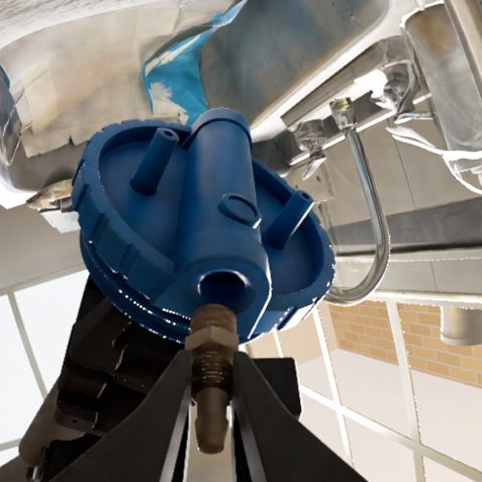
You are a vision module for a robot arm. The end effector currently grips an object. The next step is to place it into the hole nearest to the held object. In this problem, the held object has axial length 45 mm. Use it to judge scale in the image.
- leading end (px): (213, 319)
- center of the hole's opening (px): (222, 294)
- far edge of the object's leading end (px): (213, 335)
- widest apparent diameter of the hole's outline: 60 px
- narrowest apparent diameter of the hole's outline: 43 px
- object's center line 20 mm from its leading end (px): (212, 369)
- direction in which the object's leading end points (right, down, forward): [0.03, -0.57, 0.82]
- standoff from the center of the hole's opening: 2 mm
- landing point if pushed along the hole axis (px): (213, 315)
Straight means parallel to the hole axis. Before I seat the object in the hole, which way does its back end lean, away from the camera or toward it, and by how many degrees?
Toward the camera, by 7 degrees.
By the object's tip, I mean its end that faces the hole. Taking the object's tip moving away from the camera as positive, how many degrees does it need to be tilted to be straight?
-7°
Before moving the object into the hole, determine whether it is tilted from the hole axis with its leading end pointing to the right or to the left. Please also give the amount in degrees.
0°
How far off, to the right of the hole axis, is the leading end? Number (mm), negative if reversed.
-2
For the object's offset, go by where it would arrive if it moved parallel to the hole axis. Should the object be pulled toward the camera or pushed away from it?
pulled
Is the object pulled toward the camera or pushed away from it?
pushed
